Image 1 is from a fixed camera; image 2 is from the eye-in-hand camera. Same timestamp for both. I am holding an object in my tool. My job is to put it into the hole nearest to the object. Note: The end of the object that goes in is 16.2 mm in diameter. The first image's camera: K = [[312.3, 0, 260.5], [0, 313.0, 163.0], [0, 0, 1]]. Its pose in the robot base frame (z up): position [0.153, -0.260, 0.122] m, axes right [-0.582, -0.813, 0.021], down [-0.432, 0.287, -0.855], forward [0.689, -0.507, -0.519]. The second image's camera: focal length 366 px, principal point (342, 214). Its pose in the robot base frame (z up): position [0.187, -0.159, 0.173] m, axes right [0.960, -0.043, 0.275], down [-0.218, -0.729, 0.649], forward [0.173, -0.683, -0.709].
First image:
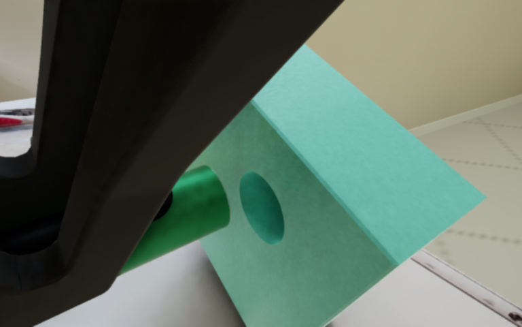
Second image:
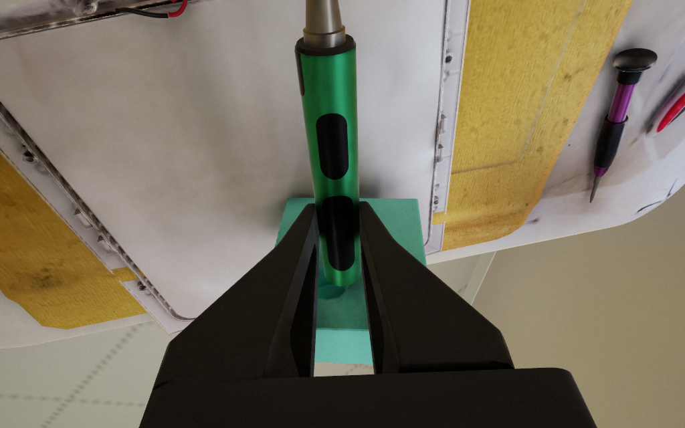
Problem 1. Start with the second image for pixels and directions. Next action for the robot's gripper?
Shift the object 7 mm to the left and 3 mm away from the viewer. Then guide it straight in.
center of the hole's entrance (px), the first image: (260, 208)
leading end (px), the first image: (215, 195)
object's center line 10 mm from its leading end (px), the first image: (177, 210)
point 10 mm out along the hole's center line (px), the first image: (225, 223)
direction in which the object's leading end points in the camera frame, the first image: [0.81, -0.29, 0.51]
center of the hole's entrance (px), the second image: (327, 281)
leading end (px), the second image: (342, 272)
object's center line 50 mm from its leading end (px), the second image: (335, 181)
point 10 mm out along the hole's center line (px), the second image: (326, 267)
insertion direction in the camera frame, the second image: [0.04, 0.73, 0.68]
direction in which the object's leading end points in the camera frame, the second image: [0.05, 0.73, 0.68]
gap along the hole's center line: 9 mm
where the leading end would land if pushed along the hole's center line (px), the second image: (343, 284)
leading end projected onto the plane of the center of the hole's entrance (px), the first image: (246, 183)
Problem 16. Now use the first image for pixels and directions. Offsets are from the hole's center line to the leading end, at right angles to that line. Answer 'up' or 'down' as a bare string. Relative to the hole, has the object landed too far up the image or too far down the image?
up
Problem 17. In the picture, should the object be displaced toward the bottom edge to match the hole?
Yes
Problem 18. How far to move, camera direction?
2 mm toward the camera.
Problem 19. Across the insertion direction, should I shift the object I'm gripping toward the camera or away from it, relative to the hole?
I should shift it toward the camera.
